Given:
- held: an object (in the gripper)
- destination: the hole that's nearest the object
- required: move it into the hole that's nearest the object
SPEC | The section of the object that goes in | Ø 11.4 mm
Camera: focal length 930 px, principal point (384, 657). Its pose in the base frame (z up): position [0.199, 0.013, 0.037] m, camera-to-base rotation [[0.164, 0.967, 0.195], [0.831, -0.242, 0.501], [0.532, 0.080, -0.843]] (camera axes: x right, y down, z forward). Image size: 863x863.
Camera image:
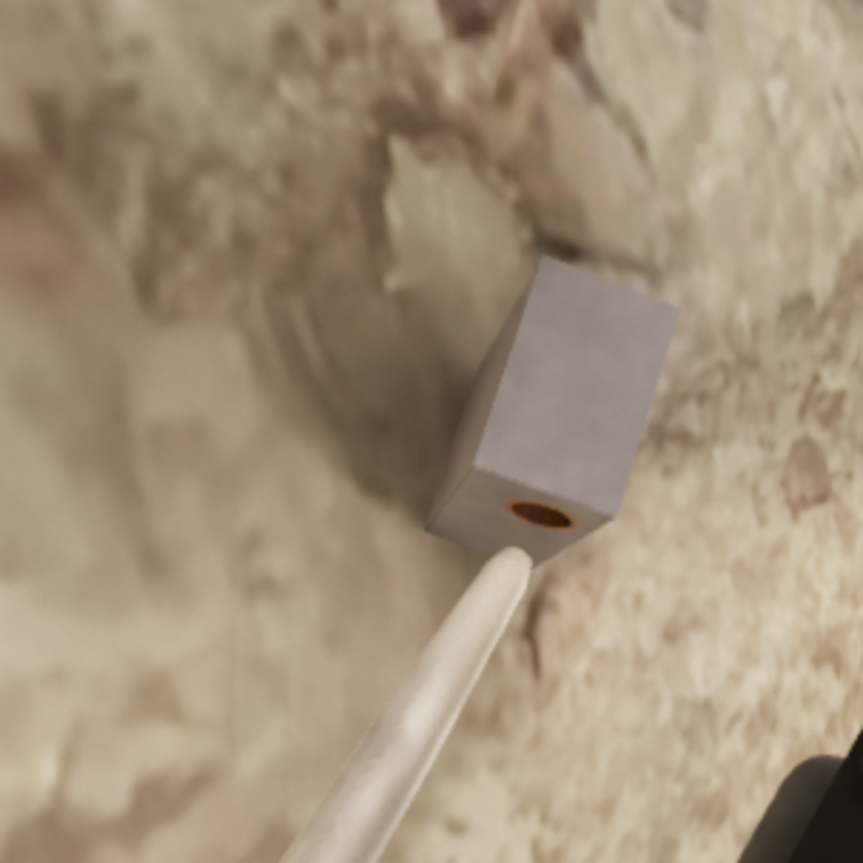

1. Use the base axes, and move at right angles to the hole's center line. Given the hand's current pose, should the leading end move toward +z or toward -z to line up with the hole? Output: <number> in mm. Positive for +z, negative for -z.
+4

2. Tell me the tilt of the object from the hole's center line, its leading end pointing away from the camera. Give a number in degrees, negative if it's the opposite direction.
+9

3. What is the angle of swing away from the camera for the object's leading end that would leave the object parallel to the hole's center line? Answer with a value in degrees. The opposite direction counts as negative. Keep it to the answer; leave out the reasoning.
-9

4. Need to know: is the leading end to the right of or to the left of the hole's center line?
left

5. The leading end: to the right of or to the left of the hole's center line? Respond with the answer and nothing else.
left

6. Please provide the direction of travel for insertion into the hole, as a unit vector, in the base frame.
[-0.84, 0.54, 0.00]

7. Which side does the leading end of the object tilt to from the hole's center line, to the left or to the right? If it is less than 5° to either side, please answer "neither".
right

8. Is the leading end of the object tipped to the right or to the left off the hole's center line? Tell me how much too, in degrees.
13° right

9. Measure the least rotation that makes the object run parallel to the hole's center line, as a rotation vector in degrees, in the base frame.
[-1, -1, 16]

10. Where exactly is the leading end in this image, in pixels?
(519, 554)

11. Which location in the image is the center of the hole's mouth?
(541, 515)

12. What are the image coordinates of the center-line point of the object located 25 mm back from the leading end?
(455, 656)

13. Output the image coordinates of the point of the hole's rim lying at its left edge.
(511, 506)

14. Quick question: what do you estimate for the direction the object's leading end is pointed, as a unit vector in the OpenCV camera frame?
[0.53, -0.82, 0.23]

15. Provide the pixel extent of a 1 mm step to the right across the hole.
5.1

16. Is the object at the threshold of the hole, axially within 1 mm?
no

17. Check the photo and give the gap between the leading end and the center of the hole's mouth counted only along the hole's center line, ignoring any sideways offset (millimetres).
8

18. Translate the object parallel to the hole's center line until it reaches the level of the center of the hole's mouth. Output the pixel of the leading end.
(531, 517)
